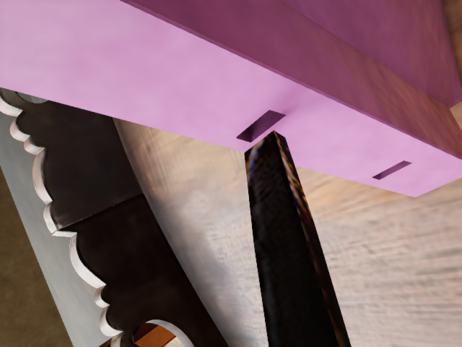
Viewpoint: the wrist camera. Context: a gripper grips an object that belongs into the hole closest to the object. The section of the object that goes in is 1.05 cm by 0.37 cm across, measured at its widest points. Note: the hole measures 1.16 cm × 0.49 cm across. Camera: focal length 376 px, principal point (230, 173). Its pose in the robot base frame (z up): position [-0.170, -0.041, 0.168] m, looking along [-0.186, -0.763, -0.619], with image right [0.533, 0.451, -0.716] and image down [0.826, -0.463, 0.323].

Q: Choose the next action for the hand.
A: Tilt the object's rear end 2.4° to the right and 13.1° further from the camera, pivoting on its leading end. Twist it 6.0° anticlockwise, as seen from its rear end. Shift the object 0.6 mm nearer to the camera. Then guide it straight in.
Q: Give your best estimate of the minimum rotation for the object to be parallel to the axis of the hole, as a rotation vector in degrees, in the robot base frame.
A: [4, 10, -8]
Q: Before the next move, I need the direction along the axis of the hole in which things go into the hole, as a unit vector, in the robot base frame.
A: [-0.90, -0.02, -0.44]
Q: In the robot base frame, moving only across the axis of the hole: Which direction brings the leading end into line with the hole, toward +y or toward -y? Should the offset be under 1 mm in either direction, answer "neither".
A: neither
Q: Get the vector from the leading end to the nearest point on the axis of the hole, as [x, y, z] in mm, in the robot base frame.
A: [-0.2, 0.5, 0.3]
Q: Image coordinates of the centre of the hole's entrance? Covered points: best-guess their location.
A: (259, 126)
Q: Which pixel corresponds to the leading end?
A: (264, 145)
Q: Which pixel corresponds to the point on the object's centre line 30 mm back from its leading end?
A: (288, 276)
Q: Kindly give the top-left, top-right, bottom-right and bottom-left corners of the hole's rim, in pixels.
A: (235, 138), (269, 109), (286, 115), (251, 142)
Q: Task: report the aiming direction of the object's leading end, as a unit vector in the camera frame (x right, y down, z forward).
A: [-0.08, -0.77, 0.64]
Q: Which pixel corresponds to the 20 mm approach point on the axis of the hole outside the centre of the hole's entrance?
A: (280, 211)
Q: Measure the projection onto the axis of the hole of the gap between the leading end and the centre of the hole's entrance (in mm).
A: 4.4 mm
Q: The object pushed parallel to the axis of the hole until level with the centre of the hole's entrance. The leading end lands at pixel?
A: (260, 128)
